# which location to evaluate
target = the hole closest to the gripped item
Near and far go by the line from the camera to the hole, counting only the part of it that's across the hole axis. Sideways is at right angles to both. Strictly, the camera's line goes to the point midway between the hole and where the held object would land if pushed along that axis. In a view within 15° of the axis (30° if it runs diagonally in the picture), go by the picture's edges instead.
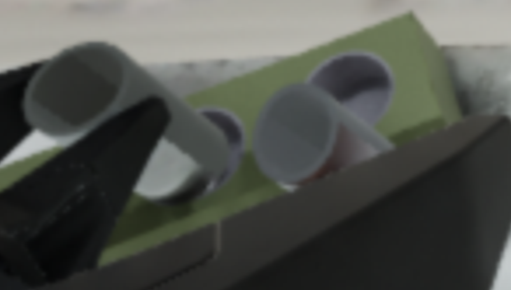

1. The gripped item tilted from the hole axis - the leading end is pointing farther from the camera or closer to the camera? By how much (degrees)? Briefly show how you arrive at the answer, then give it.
If it were straight, the gripped item would be seen about 40° from end-on
It's seen about 39° from end-on
Its rear end leans 40 - 39 = 1° closer to the camera, so its leading end points farther from the camera
So: Farther, 1°
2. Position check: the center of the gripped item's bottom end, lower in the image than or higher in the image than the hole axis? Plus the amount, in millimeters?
Lower, 5.3 mm
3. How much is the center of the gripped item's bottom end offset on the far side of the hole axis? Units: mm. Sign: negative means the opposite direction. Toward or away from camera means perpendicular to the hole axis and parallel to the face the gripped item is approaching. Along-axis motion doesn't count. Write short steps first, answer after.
Leading end at (184, 163), hole at (196, 152)
Gap along the axis ≈ 10.4 mm
Pushed straight in, it lands at (200, 172)
Its miss has a component of 16.1 px closer to the camera
Scale that way ≈ 2.15 px/mm
Offset = 16.1 / 2.15 = 7.5 mm
So: -7.5
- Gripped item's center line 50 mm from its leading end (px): (101, 104)
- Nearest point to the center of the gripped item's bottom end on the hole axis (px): (180, 142)
